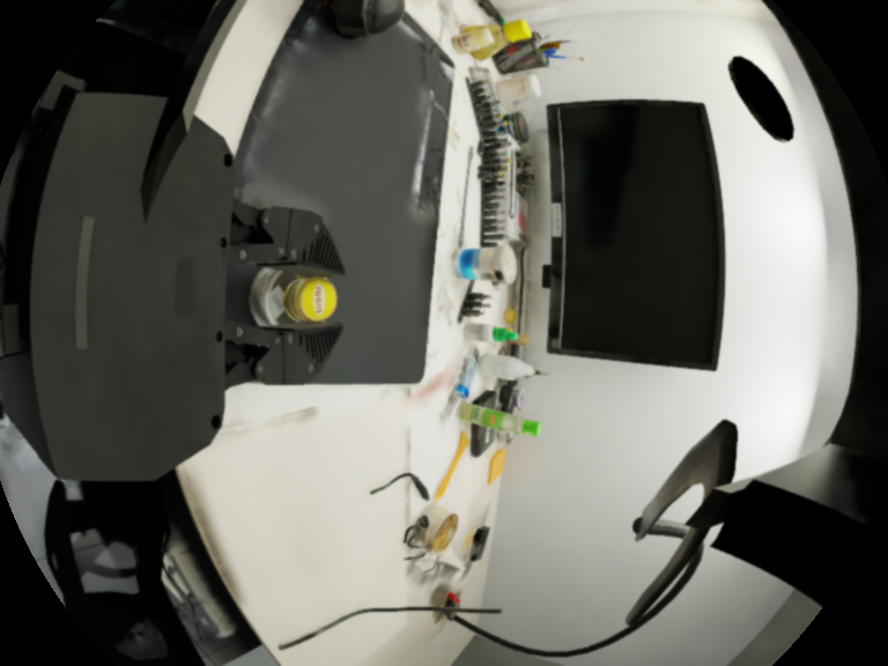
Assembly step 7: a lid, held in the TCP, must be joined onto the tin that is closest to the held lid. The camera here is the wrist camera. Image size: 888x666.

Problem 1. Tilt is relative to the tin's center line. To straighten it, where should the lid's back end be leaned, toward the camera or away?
It should be leaned away from the camera.
